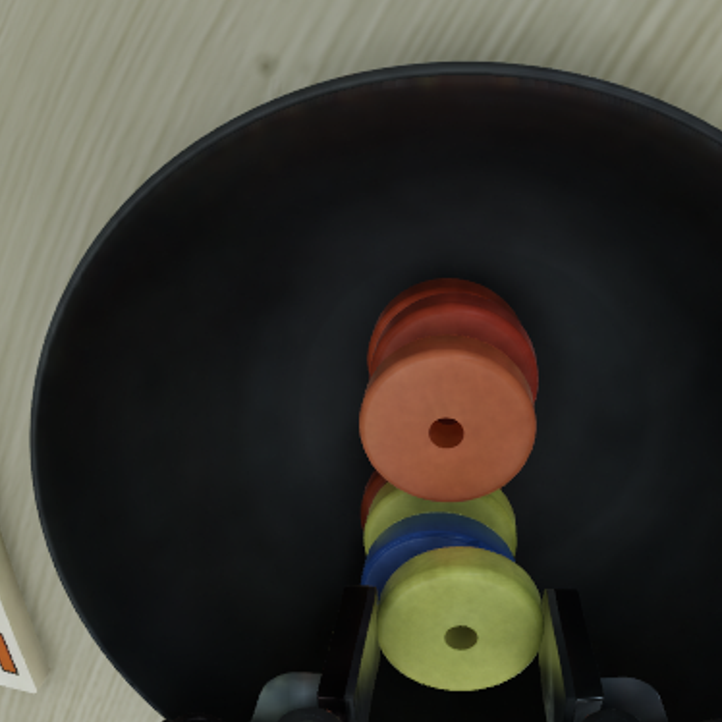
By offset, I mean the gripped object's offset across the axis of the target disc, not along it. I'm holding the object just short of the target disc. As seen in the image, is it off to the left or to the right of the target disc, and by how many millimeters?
To the right, 5 mm
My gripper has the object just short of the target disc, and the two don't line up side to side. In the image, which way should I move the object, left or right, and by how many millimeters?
Left, 5 mm
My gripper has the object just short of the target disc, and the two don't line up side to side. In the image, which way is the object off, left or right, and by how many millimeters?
Right, 5 mm
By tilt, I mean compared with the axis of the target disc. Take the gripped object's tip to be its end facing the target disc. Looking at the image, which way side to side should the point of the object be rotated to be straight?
Right
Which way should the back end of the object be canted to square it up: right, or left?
It should be canted left.
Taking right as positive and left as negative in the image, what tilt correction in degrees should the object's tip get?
2°
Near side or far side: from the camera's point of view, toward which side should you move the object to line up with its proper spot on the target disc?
Far side
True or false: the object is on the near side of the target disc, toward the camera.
True
